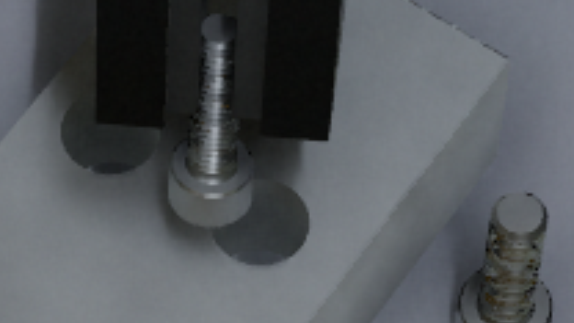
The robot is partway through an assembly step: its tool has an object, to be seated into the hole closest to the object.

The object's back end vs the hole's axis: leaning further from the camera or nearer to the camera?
Further
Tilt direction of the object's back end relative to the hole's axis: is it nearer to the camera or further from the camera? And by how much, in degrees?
9° further
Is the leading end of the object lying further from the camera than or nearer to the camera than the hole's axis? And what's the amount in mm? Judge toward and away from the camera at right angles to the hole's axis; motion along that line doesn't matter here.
1.1 mm nearer
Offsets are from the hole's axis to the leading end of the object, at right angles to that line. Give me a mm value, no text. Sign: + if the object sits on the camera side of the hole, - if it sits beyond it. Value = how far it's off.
1.1
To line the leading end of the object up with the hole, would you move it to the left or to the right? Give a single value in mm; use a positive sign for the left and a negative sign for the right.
-5.1
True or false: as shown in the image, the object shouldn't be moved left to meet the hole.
True
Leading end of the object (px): [210, 197]
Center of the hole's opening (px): [260, 222]
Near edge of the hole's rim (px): [259, 266]
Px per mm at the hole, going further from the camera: 8.5
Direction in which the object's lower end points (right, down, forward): [-0.09, 0.58, 0.81]
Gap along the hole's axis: 6.7 mm
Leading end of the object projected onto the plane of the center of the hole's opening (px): [209, 229]
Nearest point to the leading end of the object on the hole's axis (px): [261, 189]
